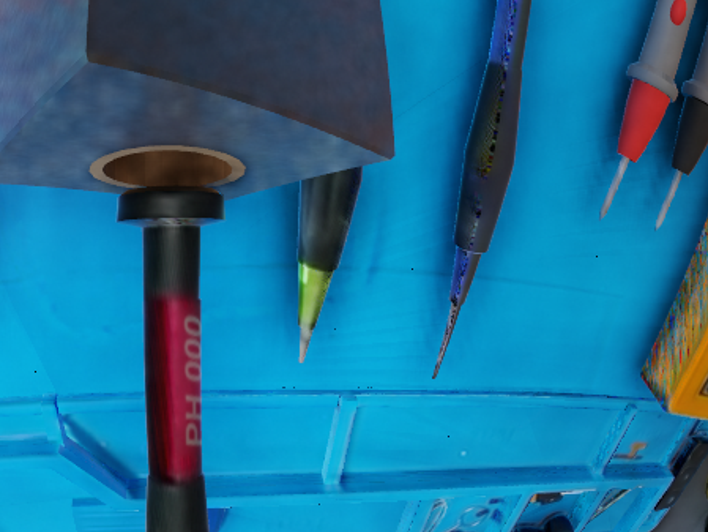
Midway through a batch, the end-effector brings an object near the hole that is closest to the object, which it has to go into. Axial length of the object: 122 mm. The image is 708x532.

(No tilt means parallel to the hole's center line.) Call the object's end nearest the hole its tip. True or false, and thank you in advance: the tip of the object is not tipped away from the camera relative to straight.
True
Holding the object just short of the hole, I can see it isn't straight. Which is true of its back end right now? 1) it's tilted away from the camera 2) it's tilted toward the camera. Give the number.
1
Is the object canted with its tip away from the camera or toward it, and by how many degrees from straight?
Tip toward the camera, 9°
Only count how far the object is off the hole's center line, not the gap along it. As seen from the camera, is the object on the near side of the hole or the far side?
far
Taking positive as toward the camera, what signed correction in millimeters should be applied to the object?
+3.6 mm
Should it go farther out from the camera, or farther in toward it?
Farther in toward the camera, 3.6 mm.
